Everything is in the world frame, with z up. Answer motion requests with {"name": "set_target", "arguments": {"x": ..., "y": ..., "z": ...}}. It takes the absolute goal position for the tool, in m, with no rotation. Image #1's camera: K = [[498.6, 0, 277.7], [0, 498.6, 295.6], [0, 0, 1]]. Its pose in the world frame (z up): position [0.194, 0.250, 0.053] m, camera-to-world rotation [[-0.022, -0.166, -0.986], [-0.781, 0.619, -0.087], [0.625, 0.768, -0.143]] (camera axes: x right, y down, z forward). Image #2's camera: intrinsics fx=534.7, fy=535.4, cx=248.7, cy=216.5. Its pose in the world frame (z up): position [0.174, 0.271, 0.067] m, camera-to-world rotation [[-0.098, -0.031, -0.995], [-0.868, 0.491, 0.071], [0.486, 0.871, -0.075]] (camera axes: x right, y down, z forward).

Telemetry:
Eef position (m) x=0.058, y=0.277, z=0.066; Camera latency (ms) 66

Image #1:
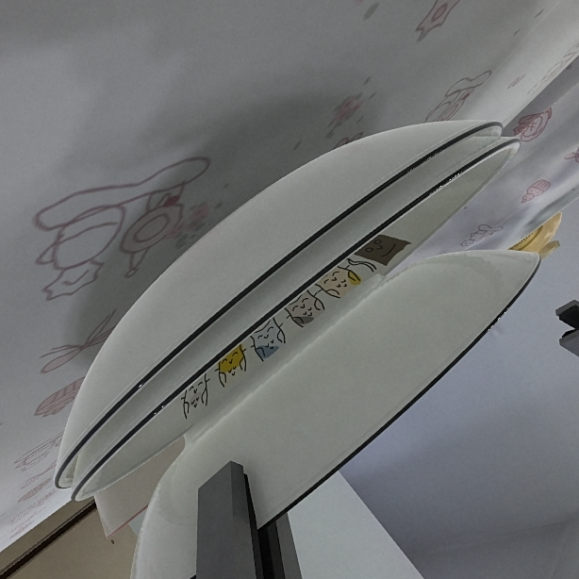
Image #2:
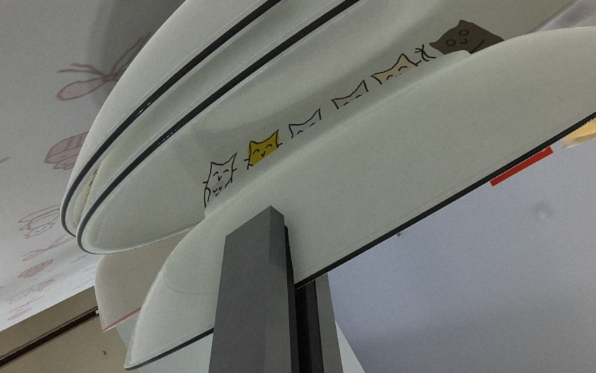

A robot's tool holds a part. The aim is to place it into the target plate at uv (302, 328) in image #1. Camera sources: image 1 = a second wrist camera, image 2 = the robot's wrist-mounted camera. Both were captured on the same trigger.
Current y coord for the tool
0.277 m
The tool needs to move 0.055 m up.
{"name": "set_target", "arguments": {"x": 0.058, "y": 0.277, "z": 0.121}}
